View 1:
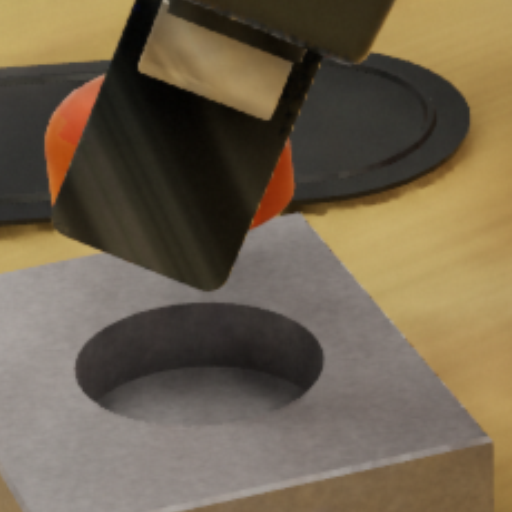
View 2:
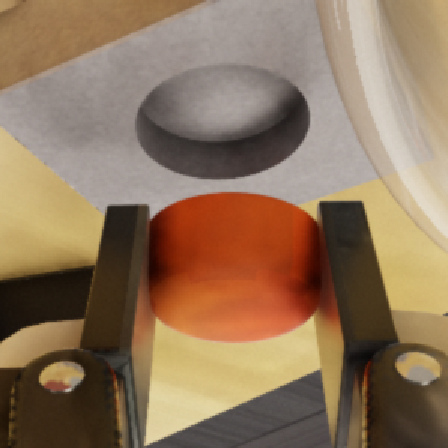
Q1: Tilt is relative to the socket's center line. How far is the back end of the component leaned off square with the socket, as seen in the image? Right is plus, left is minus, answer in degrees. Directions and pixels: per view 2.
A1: -5°
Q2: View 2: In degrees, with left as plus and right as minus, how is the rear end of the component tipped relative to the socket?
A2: +5°
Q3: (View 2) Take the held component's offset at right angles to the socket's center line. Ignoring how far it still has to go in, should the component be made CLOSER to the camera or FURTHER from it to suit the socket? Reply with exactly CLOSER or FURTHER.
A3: CLOSER
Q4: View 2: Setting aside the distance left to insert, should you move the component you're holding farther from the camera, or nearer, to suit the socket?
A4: Nearer
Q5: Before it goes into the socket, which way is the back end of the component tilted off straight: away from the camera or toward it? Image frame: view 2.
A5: The back end is tilted 4° away from the camera.
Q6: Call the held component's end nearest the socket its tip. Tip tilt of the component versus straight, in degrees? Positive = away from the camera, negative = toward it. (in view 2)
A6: -4°
